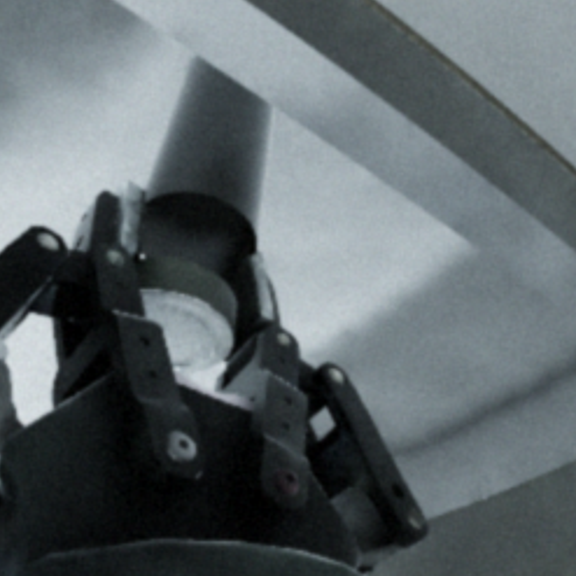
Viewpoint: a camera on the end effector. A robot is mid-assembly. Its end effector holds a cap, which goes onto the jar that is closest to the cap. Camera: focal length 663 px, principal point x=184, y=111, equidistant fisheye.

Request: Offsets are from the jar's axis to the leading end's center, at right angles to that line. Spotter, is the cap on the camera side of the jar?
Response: No

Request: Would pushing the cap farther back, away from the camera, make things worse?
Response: Yes

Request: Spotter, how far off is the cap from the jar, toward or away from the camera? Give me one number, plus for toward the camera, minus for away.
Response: -3.9 mm

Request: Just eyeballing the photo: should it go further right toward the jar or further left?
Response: It should go further right.

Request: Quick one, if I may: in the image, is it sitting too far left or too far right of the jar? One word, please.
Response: left

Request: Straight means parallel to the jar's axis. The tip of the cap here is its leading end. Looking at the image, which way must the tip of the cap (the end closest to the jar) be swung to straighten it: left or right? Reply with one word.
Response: right

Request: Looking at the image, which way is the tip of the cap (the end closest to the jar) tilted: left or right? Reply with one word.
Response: left
